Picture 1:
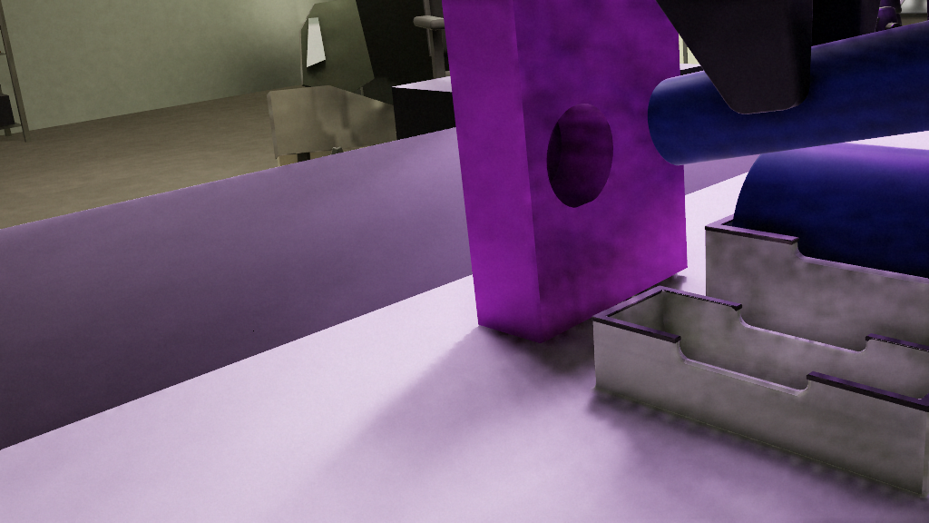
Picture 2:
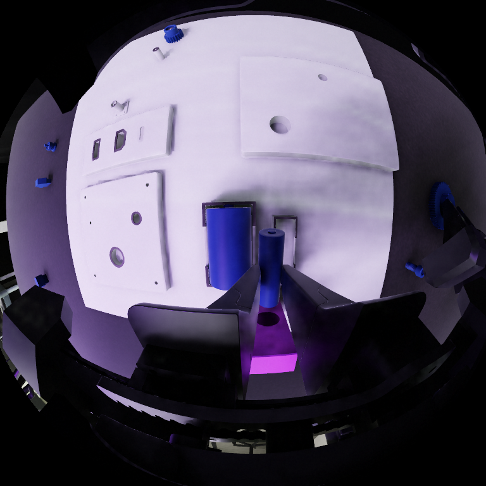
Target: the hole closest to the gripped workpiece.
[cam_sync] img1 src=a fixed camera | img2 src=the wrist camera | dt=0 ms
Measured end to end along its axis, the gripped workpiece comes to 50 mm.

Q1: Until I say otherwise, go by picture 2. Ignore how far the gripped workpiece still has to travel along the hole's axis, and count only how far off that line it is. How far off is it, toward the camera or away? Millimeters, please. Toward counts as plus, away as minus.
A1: +7.5 mm
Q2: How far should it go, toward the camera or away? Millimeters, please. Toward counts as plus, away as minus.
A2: -7.5 mm
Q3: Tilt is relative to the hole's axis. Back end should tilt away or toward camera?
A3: away
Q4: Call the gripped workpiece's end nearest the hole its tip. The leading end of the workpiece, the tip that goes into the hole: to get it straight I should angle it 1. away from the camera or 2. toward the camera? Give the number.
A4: 2
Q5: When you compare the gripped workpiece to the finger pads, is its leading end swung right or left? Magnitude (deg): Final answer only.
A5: 0°
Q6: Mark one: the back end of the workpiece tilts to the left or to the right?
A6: right
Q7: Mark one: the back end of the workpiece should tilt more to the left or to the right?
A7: left
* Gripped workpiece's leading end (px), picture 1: [672, 122]
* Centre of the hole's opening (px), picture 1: [581, 156]
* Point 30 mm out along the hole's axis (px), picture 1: [721, 172]
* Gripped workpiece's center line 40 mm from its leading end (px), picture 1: [903, 80]
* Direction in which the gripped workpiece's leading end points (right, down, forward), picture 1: [-0.65, 0.04, 0.76]
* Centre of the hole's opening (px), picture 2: [267, 318]
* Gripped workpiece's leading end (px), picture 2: [268, 301]
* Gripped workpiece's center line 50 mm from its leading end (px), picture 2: [271, 231]
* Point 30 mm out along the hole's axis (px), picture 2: [268, 283]
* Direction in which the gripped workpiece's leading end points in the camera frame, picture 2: [0.02, 0.91, 0.40]
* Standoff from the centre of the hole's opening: 20.1 mm
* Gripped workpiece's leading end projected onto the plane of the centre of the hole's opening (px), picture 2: [267, 324]
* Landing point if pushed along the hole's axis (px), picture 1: [581, 115]
